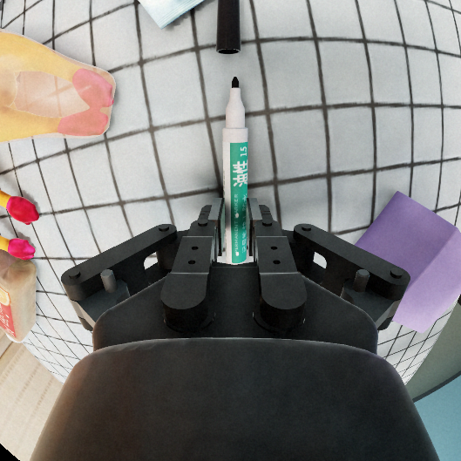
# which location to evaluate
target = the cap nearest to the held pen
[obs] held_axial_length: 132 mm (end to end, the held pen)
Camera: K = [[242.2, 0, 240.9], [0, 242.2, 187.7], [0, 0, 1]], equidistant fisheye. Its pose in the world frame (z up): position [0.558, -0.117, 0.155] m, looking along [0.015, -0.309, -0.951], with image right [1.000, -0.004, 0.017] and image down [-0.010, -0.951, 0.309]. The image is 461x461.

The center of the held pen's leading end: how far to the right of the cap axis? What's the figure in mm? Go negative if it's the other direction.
4.0

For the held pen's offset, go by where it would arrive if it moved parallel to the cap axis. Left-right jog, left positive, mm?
4.0 mm

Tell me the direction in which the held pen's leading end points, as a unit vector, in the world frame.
[0.01, 1.00, -0.02]

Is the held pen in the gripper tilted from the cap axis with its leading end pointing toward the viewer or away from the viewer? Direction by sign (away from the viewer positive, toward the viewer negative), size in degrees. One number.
1

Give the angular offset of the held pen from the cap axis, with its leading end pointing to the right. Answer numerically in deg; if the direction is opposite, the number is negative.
0

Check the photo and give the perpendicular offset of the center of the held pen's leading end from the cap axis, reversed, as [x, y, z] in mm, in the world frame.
[-4.0, 0.0, 0.4]

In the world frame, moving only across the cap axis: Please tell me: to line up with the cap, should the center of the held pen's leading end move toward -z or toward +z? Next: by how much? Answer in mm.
Unclear from this view: somewhere between 6.0 mm -z and 5.0 mm +z. I'd look again from closer, or from another side.

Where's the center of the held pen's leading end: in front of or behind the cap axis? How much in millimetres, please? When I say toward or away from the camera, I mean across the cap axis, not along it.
Hard to tell from this view: probably between 4.0 mm in front and 8.0 mm behind. A closer look or another angle would help.

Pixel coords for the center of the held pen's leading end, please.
(235, 76)

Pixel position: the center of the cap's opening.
(228, 51)

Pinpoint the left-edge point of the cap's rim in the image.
(218, 51)

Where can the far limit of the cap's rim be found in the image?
(228, 53)

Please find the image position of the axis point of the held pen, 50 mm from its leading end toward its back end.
(235, 158)

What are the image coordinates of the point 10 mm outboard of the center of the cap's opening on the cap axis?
(228, 67)

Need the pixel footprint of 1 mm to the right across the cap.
1.7

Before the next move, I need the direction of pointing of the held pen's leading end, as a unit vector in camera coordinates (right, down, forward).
[0.00, -0.96, -0.29]

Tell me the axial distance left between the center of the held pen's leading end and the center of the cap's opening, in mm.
16.1 mm

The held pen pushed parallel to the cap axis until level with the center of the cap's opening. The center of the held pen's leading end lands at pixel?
(235, 51)

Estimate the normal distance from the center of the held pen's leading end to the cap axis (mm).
4.0 mm
